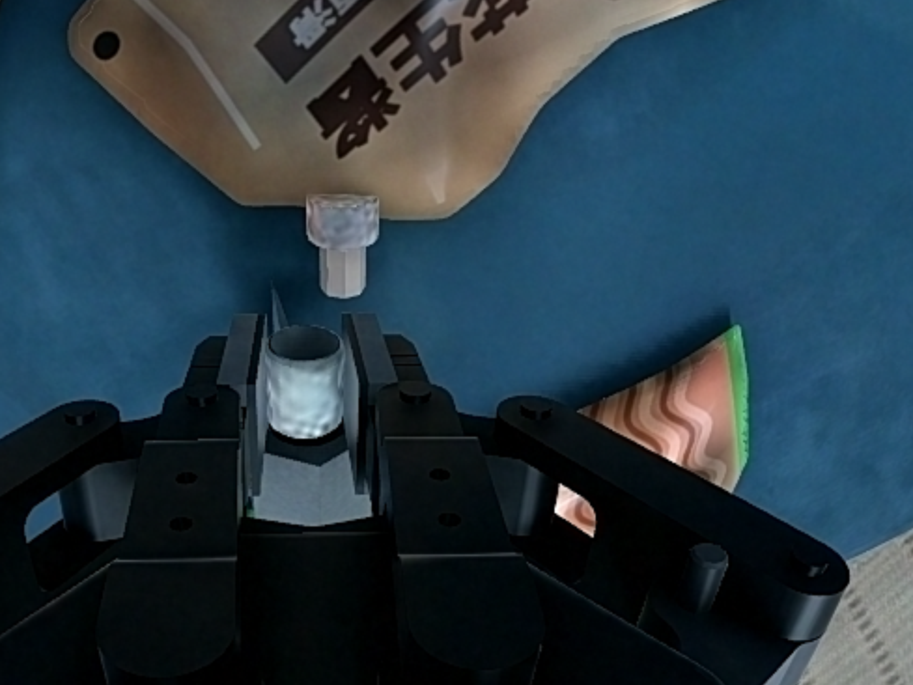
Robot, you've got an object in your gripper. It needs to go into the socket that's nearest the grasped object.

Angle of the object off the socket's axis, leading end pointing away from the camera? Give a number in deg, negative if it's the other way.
-3
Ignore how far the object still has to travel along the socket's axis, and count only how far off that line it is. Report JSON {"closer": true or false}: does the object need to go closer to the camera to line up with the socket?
{"closer": false}
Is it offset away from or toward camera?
Toward
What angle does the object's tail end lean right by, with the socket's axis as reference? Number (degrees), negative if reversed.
+1
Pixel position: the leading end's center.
[304, 418]
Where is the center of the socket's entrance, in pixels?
[307, 418]
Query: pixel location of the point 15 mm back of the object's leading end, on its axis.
[304, 359]
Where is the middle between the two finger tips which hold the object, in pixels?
[305, 369]
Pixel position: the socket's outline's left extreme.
[265, 419]
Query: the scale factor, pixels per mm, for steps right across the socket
4.4
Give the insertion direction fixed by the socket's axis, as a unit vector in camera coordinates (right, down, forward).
[0.01, 0.82, 0.57]
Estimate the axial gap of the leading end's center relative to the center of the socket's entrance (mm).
5.1 mm
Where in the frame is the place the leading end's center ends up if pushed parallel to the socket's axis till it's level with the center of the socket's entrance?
[305, 435]
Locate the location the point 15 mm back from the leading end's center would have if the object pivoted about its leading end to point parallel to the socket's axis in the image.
[303, 362]
